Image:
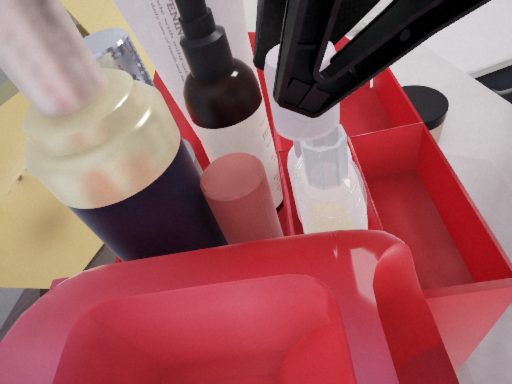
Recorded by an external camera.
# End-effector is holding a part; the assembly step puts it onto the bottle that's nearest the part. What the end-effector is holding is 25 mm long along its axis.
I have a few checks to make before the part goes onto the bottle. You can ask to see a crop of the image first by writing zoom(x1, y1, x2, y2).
zoom(240, 60, 380, 200)
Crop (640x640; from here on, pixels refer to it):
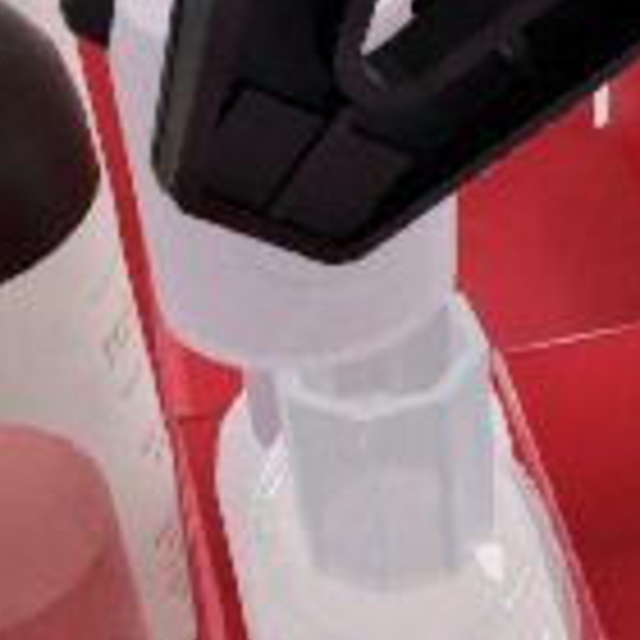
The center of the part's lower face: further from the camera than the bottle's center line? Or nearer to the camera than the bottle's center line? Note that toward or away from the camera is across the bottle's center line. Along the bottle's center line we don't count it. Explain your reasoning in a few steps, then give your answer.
Bottom at (303, 277), bottle at (376, 345)
Gap along the axis ≈ 9.7 mm
Pushed straight on, it lands at (318, 379)
Its miss has a component of 25.7 px nearer to the camera
Scale that way ≈ 8.63 px/mm
Offset = 25.7 / 8.63 = 3.0 mm
Final answer: Nearer
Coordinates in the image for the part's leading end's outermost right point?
(454, 257)
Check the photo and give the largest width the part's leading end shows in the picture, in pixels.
299 px
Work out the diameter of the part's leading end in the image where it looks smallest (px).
173 px
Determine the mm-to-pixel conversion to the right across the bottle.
13.4
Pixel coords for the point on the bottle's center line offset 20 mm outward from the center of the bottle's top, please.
(353, 117)
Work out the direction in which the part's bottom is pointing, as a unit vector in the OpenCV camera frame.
[0.19, 0.68, 0.71]
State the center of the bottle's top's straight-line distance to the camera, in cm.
12.4 cm
